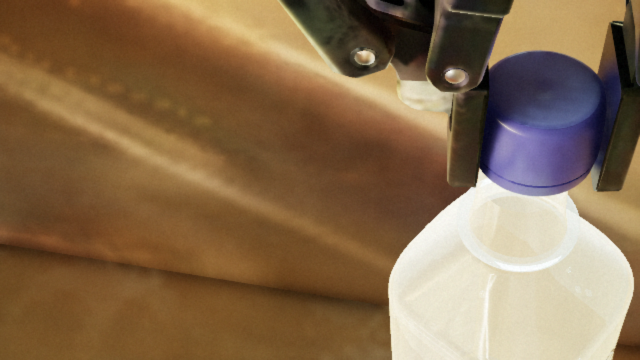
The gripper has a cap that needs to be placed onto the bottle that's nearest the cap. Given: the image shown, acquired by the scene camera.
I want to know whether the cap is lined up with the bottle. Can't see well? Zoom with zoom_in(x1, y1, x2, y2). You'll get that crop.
zoom_in(360, 10, 620, 270)
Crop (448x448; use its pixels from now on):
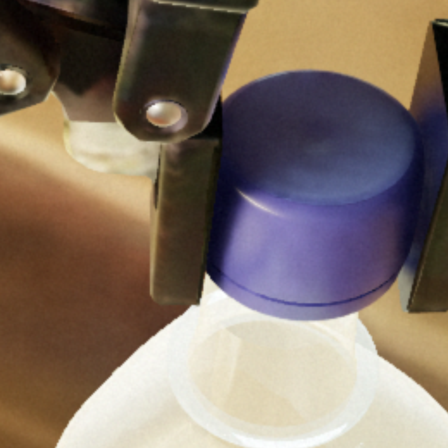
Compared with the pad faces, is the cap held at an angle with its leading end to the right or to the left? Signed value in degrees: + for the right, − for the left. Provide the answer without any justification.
0
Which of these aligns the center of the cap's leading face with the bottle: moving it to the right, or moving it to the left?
Left
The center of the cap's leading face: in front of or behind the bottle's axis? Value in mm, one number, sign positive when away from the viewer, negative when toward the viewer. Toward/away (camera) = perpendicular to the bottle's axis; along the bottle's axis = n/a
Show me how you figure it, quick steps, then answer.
Leading end at (297, 245), bottle at (281, 288)
Gap along the axis ≈ 12.9 mm
Pushed straight on, it lands at (289, 302)
Its miss has a component of 13.4 px toward the viewer
Scale that way ≈ 5.15 px/mm
Offset = 13.4 / 5.15 = 2.6 mm
Final answer: -2.6
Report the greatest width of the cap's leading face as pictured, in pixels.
210
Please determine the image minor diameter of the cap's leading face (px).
152
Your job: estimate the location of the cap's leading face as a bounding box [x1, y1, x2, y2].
[194, 171, 402, 325]
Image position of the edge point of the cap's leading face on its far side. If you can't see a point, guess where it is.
(307, 172)
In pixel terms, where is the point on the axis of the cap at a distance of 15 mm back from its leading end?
(310, 171)
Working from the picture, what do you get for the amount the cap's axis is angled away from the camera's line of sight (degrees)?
42
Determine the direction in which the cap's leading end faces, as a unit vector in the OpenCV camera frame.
[0.07, 0.64, 0.77]
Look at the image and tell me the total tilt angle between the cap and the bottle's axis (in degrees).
1
